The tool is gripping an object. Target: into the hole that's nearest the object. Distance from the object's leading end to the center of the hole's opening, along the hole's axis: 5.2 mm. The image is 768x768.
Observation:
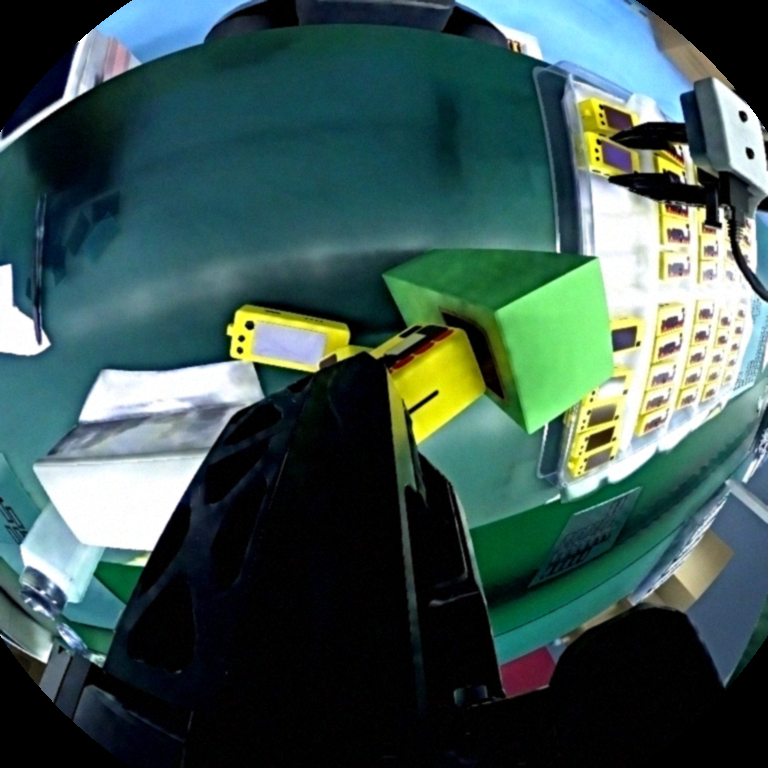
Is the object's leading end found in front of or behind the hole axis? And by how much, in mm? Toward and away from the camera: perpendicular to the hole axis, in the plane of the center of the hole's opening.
behind, 0.1 mm
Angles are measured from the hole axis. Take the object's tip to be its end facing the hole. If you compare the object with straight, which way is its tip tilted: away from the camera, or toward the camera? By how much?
Away from the camera, 12 degrees
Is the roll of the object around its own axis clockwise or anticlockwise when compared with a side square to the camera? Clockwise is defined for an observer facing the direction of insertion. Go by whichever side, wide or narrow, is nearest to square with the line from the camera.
clockwise
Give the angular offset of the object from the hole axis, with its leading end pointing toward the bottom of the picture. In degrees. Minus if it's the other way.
-6
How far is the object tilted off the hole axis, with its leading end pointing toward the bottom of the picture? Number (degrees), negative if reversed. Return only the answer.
-6
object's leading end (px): (452, 352)
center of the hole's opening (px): (471, 352)
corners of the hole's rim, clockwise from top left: (440, 309), (482, 329), (505, 402), (464, 367)
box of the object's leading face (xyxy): [418, 320, 490, 390]
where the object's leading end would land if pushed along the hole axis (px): (467, 344)
